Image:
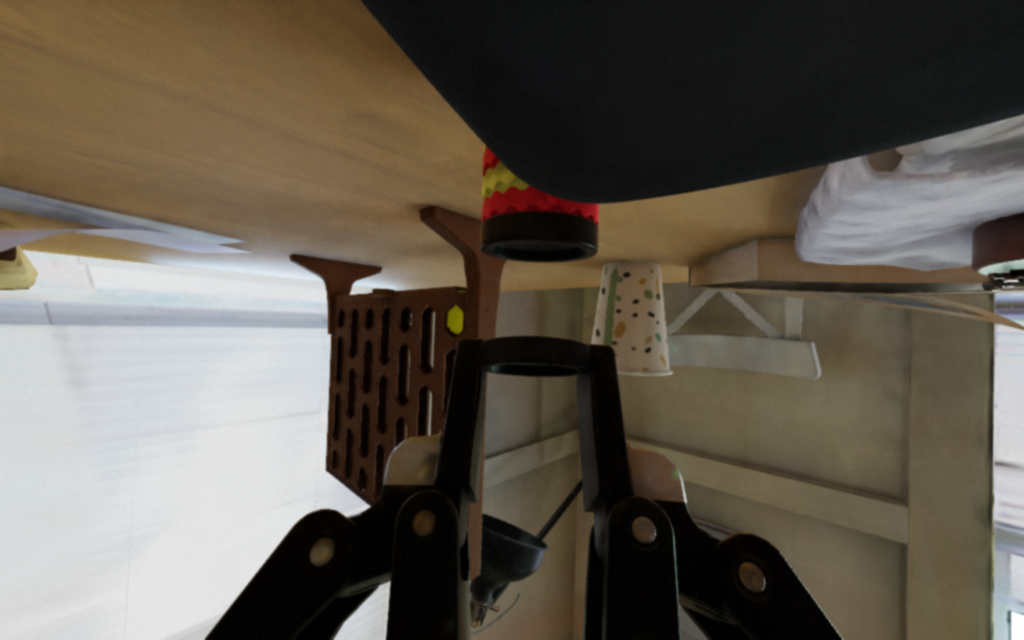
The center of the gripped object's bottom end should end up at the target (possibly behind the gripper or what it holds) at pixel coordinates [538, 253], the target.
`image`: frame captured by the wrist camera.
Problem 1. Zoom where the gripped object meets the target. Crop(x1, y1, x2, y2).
crop(450, 200, 680, 430)
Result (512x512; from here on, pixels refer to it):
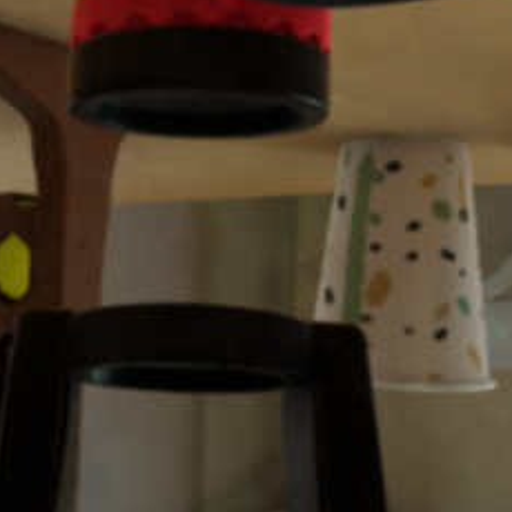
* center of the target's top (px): [196, 118]
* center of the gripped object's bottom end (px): [187, 328]
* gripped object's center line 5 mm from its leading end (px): [186, 368]
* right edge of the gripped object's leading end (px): [312, 332]
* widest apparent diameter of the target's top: 260 px
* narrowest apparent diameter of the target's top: 53 px
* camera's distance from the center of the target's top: 10.4 cm
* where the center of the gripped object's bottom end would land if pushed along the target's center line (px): [194, 120]

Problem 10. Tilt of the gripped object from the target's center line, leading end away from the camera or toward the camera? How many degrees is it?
away, 14°

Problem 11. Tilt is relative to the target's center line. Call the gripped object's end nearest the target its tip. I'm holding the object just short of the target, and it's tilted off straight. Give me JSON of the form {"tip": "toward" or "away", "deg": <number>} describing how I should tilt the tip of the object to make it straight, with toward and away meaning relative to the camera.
{"tip": "toward", "deg": 14}
